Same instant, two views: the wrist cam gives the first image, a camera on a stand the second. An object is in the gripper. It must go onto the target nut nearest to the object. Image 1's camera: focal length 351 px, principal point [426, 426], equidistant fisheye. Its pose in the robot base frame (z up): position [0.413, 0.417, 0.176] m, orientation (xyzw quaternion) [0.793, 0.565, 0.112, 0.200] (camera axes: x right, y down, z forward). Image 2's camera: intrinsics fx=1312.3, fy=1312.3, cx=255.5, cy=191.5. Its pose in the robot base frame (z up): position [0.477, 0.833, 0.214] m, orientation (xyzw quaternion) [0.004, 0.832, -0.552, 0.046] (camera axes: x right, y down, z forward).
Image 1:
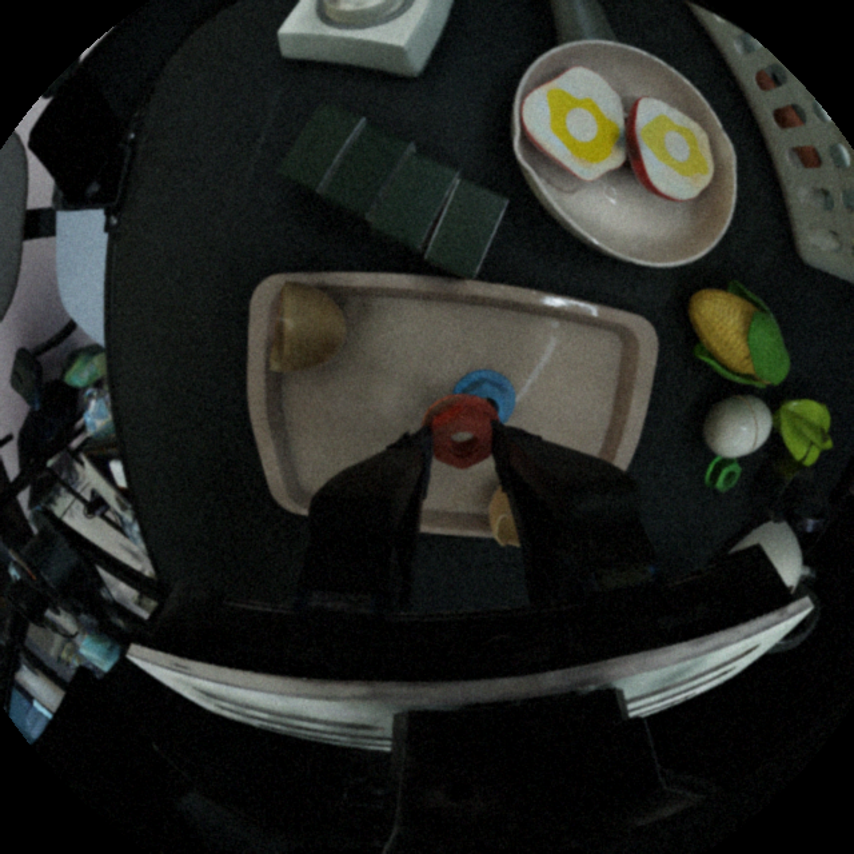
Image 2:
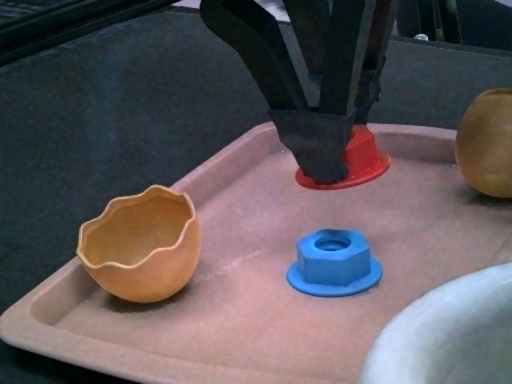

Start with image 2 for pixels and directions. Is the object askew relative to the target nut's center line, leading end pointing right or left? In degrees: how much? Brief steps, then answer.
Leading end at [343, 171]
10 mm back along its center line: [338, 145]
If it were straight, that would be at [341, 145]
The difference has a component of 3.5 px left
At about 2.85 px/mm, that's 3.5 / 2.85 = 1.2 mm
Its back end leans asin(1.2 / 10) = 7° that way, so its leading end points right
So: 7° right

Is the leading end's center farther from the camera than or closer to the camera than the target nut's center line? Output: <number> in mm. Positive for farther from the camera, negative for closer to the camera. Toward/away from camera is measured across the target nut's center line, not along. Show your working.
Image 2: leading end at [343, 171], target nut at [332, 242]
Image 1: leading end at [461, 427], target nut at [485, 409]
Let g be the gap along the axis, d the offset away from image 2's camera, and s the offset to the right in image 2
s ≈ 5.4 mm
In image 2 it looks 24.9 mm out along the axis: 0.91 g + 0.43 d = 24.9
In image 1 it looks -12.5 mm across the axis (right is positive): -1.0 d - 0.05 s = -12.5
Solving: g = 21.6 mm, d = 12.2 mm
So: +12.2

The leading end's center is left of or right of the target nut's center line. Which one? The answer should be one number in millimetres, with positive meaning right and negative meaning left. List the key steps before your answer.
Leading end at [343, 171], target nut at [332, 242]
Gap along the axis ≈ 21.8 mm
Pushed straight on, it lands at [346, 227]
Its miss has a component of 15.1 px right
Scale that way ≈ 2.81 px/mm
Offset = 15.1 / 2.81 = 5.4 mm
So: +5.4

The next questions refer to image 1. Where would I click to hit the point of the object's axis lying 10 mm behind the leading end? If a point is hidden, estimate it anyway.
[462, 440]

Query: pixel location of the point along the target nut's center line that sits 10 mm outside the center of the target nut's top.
[488, 418]

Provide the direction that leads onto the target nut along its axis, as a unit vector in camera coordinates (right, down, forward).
[0.05, -0.44, 0.89]

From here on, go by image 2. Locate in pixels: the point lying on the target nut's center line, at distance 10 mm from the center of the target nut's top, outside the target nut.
[330, 216]

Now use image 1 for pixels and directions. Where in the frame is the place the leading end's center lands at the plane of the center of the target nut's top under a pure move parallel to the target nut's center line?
[459, 407]
